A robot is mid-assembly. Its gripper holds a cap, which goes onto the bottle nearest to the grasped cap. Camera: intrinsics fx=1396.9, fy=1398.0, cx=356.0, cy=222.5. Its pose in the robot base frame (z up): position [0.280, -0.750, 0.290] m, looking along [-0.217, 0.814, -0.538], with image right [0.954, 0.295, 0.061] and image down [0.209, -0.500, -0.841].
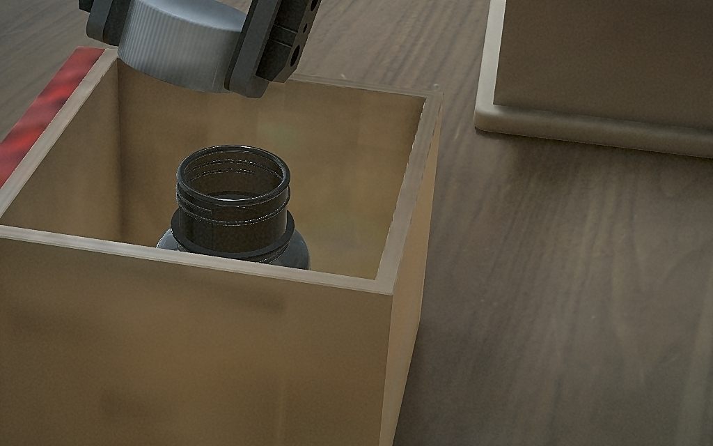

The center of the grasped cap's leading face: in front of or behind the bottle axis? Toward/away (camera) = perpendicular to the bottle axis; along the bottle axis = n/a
Behind

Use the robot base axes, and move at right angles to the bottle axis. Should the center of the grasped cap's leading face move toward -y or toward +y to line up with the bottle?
-y

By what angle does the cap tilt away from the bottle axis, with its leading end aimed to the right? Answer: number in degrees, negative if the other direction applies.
-15

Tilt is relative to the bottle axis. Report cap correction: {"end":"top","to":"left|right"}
{"end":"top","to":"left"}

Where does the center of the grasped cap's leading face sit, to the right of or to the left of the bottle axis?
Left

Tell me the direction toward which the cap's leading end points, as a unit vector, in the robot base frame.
[-0.16, -0.29, -0.94]

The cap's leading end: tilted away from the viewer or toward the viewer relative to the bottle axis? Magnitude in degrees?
12° toward

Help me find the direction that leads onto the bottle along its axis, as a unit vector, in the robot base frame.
[0.00, 0.00, -1.00]

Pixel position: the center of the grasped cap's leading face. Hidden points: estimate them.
(180, 69)

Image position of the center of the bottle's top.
(233, 171)

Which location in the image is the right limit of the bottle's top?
(291, 171)

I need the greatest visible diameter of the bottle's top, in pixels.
114

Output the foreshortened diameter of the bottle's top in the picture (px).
58

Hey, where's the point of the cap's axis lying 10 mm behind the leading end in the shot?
(190, 36)

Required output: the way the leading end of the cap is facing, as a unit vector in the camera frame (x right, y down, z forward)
[-0.30, 0.90, 0.31]

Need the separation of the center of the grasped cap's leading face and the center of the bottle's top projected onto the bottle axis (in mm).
25.5

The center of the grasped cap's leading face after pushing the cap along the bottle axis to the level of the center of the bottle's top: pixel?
(181, 148)

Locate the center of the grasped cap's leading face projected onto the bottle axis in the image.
(235, 92)

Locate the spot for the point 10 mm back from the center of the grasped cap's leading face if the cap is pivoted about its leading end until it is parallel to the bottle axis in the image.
(180, 37)
